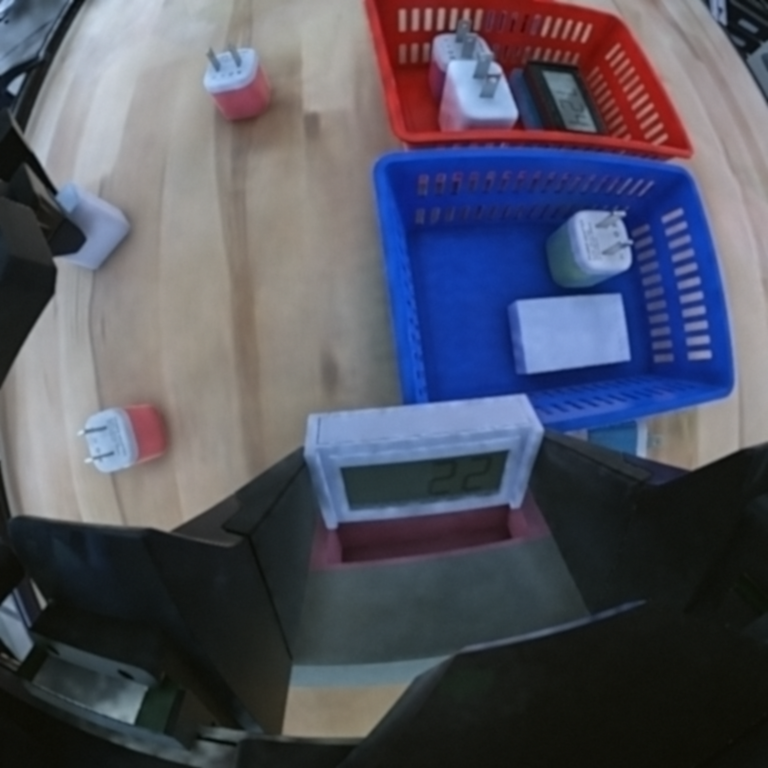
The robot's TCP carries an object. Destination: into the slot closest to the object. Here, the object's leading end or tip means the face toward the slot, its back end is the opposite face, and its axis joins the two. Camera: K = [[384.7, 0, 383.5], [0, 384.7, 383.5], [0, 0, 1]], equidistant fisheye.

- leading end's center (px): [423, 501]
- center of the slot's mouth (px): [426, 527]
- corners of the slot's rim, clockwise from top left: [329, 515], [513, 489], [530, 535], [326, 564]
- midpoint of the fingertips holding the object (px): [421, 459]
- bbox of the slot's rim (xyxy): [326, 489, 530, 564]
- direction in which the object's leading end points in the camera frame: [0.06, 0.79, 0.60]
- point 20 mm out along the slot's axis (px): [422, 486]
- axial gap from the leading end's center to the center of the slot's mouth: 10 mm
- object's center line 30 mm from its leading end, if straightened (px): [415, 425]
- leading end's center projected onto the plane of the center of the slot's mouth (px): [424, 520]

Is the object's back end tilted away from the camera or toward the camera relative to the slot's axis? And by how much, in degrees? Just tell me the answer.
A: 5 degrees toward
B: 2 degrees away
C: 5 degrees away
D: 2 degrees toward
A

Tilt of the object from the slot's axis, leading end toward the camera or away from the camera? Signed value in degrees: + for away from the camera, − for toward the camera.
5

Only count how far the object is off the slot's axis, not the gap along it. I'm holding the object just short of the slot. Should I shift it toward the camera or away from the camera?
I should shift it toward the camera.

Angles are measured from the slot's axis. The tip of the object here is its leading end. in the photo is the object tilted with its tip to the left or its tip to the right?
left
